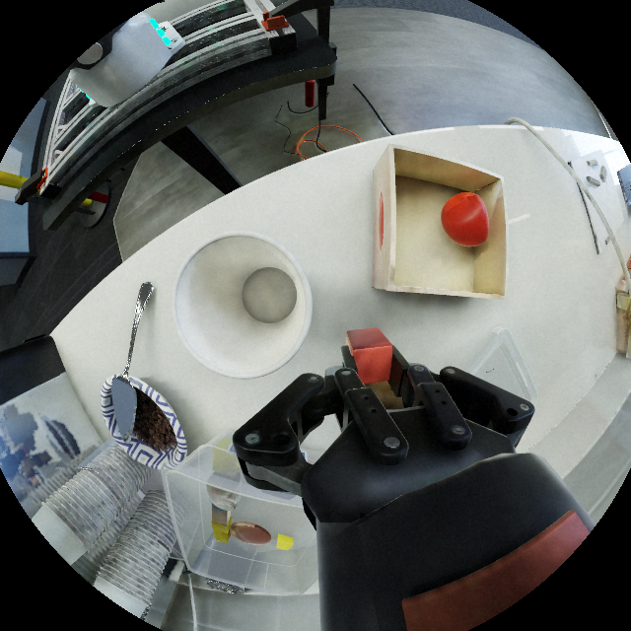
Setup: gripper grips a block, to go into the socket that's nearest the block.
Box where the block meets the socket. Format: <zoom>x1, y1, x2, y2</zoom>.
<zoom>270, 280, 460, 470</zoom>
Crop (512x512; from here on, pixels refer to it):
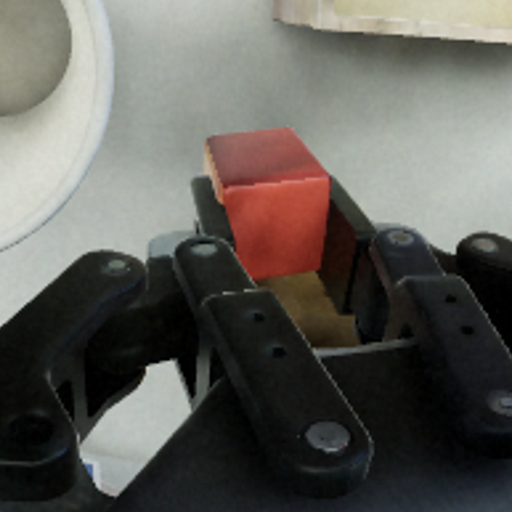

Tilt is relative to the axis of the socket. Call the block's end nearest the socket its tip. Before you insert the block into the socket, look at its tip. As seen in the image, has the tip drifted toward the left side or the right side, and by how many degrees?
The right side, 3 degrees

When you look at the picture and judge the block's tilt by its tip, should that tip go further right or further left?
The tip should go further left.

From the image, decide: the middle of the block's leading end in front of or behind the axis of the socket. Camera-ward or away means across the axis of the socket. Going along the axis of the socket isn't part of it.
in front

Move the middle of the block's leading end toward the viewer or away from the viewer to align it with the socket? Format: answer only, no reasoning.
away

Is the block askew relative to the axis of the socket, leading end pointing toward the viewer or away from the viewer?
away

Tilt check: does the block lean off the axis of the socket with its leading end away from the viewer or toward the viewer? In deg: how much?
away, 8 degrees

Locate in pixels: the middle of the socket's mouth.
(339, 277)

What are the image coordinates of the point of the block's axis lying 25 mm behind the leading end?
(262, 161)

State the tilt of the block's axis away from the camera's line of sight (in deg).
61 degrees

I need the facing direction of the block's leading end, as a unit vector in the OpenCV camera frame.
[0.06, 0.96, 0.27]

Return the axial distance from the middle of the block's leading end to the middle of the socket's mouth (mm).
11.4 mm

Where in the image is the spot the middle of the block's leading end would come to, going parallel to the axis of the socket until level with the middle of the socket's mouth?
(256, 284)

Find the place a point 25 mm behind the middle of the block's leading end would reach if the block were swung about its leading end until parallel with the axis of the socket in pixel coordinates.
(268, 158)
